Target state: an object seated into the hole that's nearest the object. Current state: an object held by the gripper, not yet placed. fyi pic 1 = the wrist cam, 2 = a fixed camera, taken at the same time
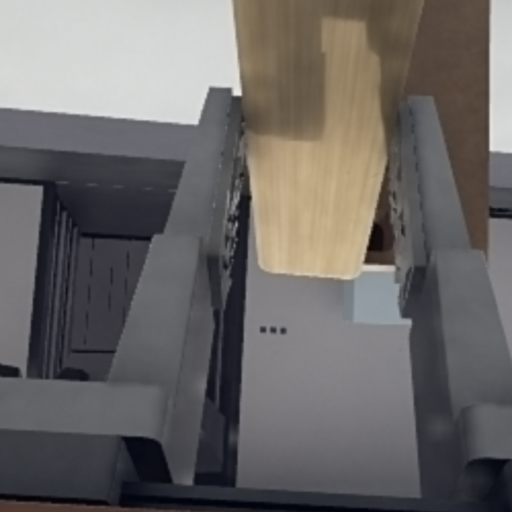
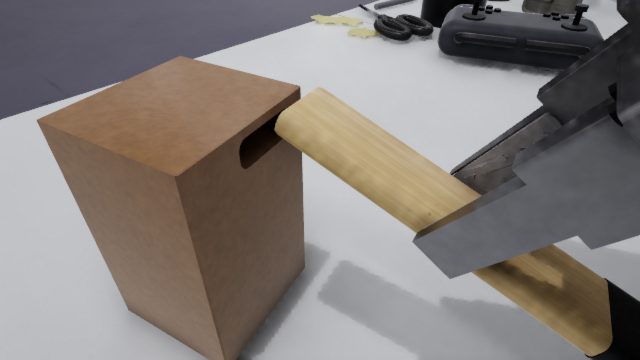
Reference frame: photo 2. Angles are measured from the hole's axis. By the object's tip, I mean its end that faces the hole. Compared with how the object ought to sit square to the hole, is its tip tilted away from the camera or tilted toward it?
Toward it
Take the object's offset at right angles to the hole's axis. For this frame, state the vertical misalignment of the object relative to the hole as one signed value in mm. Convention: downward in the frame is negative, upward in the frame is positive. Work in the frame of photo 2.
+13.4 mm
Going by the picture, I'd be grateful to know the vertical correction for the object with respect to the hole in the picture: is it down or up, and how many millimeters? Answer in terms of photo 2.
Down, 13.4 mm
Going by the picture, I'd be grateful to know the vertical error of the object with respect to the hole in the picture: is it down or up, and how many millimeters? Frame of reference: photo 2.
Up, 13.4 mm
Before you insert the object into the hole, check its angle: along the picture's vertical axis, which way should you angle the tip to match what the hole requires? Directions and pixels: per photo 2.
Down
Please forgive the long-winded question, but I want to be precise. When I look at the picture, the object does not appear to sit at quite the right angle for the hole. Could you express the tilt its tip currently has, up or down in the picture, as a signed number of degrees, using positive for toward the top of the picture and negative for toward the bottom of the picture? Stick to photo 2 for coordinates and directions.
+18°
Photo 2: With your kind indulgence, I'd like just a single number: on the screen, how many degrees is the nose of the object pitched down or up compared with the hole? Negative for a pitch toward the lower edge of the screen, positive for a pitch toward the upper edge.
+18°
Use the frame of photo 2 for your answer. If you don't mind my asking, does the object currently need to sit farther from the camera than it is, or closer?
closer
